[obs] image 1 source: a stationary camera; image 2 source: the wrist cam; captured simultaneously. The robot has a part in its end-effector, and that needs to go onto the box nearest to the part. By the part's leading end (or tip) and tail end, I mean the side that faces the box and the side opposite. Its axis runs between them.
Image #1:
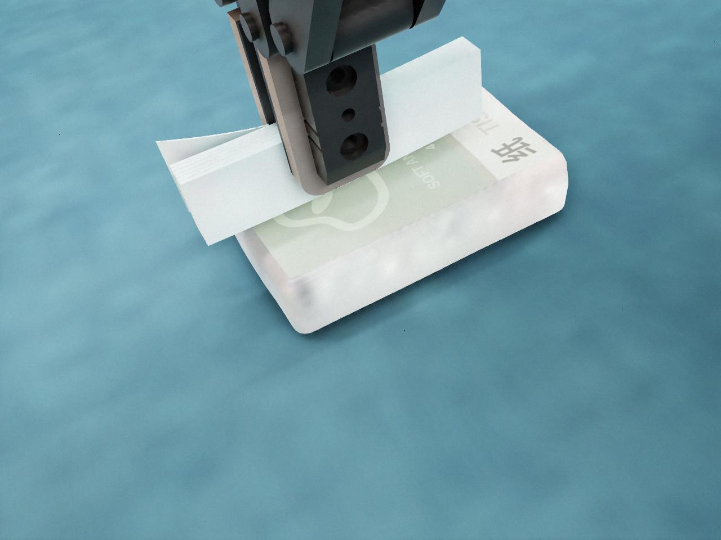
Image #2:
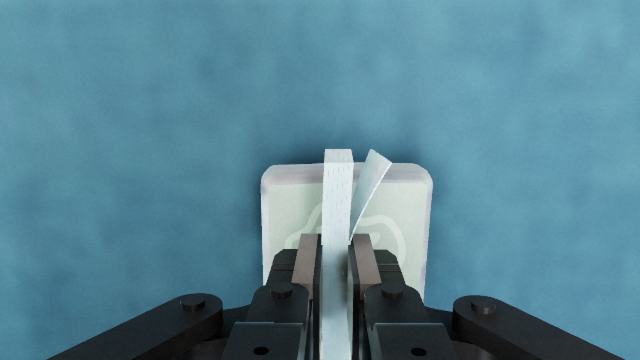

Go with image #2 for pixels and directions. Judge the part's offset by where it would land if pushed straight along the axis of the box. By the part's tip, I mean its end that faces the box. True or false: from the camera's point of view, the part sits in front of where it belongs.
True
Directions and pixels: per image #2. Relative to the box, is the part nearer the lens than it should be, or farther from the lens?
Nearer
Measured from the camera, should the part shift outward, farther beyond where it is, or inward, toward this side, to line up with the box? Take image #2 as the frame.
Outward
